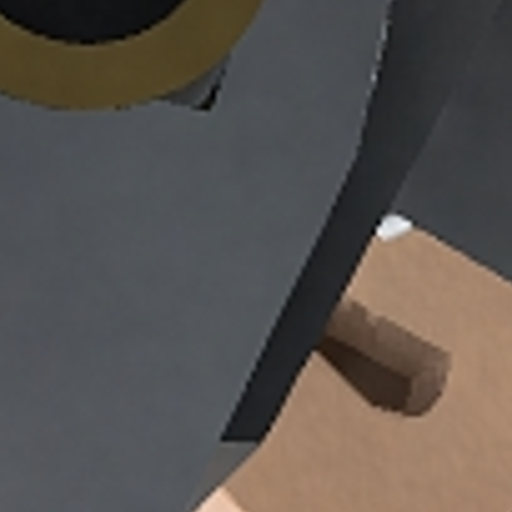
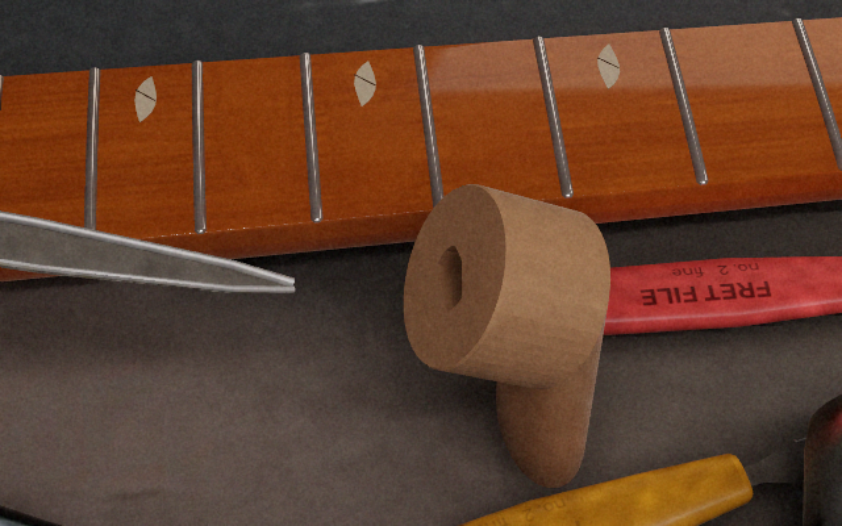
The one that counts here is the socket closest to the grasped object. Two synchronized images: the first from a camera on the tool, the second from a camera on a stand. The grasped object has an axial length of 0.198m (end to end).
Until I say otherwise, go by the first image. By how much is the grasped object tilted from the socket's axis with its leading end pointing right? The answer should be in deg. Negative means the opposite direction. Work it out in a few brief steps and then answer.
Leading end at (378,226)
10 mm back along its center line: (408,194)
If it were straight, that would be at (406,201)
The difference has a component of 2.5 px right
At about 13.41 px/mm, that's 2.5 / 13.41 = 0.2 mm
Its back end leans asin(0.2 / 10) = 1° that way, so its leading end points left
Answer: -1

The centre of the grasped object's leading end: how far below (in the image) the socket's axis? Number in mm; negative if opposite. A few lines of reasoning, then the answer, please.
Leading end at (378,226), socket at (378,362)
Gap along the axis ≈ 32.1 mm
Pushed straight in, it lands at (302,293)
Its miss has a component of 65.7 px up in the image
Scale that way ≈ 12.01 px/mm
Offset = 65.7 / 12.01 = 5.5 mm
Answer: -5.5
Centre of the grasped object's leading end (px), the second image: (293,285)
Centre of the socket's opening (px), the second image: (452,276)
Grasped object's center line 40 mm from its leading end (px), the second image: (59,246)
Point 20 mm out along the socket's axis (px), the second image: (355,253)
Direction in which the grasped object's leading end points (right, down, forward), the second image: [0.87, 0.16, 0.46]
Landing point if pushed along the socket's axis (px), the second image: (454,319)

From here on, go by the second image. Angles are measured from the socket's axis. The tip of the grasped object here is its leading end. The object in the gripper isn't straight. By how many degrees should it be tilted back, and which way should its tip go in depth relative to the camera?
2°, tip away from the camera

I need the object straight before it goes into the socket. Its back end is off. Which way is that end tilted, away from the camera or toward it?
Away from the camera.
